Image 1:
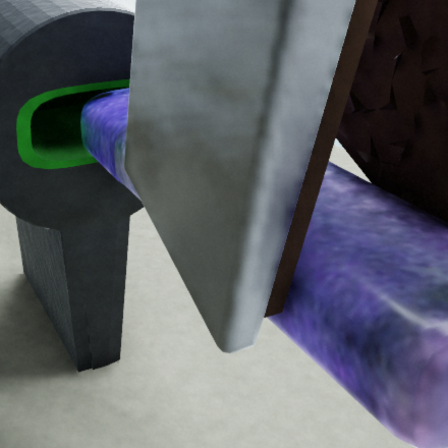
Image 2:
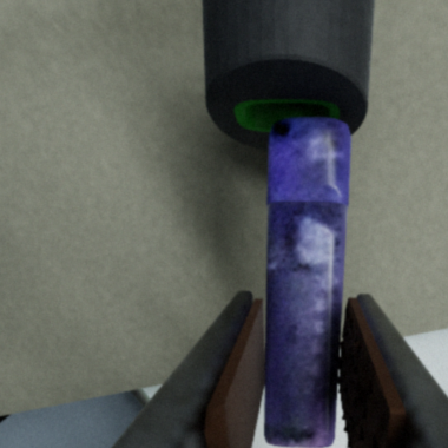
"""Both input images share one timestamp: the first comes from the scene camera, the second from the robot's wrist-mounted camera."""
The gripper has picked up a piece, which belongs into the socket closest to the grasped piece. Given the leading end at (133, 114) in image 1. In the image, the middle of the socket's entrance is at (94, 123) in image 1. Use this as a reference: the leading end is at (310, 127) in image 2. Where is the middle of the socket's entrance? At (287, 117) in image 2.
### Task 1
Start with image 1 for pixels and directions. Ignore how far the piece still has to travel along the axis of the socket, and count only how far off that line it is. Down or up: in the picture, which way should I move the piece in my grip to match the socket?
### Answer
down

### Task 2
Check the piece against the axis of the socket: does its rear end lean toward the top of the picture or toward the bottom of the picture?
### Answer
Up

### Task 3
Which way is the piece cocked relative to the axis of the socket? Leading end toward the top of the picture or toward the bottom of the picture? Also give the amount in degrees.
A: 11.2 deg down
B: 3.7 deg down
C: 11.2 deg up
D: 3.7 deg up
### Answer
B
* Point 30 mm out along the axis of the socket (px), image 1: (164, 192)
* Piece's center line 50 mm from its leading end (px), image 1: (289, 221)
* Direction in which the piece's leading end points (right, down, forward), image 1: [-0.48, -0.16, 0.86]
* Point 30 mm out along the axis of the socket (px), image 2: (284, 242)
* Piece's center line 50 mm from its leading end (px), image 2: (303, 327)
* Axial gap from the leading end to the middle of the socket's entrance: 3.1 mm
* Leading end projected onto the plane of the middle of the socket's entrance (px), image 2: (310, 113)
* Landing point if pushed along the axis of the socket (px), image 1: (127, 109)

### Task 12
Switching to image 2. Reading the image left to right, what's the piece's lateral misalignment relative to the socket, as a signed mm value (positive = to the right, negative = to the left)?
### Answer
+5.9 mm

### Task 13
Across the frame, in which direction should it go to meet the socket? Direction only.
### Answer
left

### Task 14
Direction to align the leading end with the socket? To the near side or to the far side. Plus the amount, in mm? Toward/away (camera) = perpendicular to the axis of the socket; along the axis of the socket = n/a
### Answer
Far side, 1.9 mm

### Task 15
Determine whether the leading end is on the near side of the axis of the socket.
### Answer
Yes
